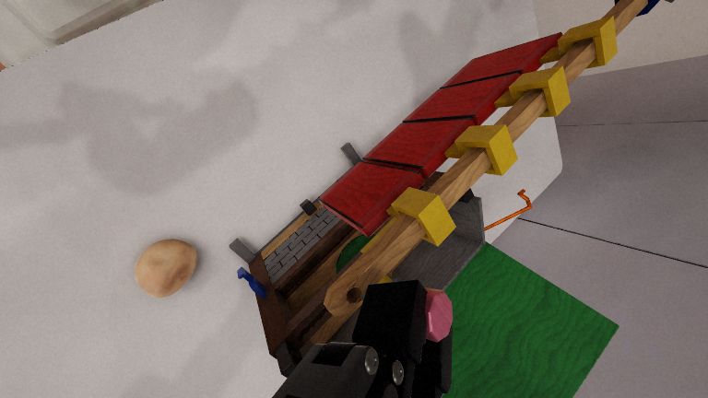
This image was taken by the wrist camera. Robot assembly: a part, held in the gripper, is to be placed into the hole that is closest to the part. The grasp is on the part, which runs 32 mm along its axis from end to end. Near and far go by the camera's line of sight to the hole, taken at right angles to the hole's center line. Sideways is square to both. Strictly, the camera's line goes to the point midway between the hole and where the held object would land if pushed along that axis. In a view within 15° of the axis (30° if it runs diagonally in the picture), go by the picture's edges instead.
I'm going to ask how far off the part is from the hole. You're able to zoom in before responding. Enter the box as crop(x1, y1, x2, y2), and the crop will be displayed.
crop(300, 240, 400, 340)
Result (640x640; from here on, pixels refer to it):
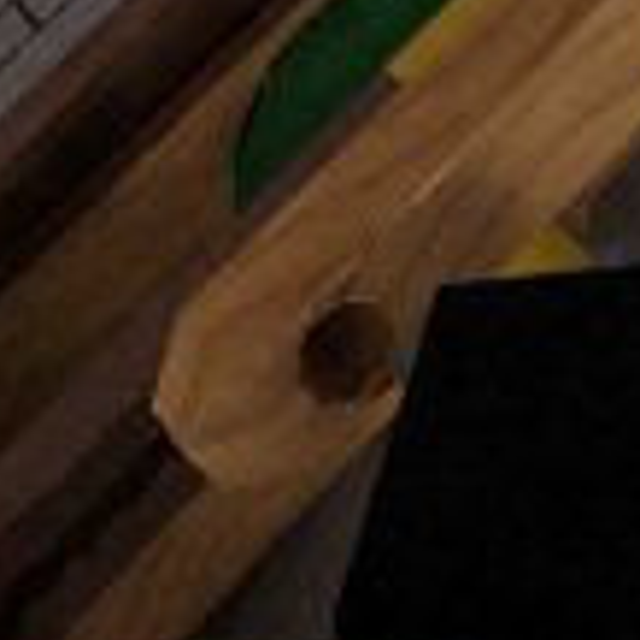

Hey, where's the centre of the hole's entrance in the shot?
(348, 350)

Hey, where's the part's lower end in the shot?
(401, 365)

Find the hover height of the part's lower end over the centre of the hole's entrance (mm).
4 mm

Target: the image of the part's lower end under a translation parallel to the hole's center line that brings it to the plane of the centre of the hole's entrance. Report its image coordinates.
(368, 328)

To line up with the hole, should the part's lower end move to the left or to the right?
Left

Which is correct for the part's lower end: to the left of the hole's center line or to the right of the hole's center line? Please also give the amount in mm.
Right, 2 mm

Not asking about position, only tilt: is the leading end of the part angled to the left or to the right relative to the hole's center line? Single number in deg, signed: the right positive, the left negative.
-24

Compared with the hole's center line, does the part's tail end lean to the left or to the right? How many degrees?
Right, 24 degrees

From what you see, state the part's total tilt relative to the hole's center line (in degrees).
24 degrees
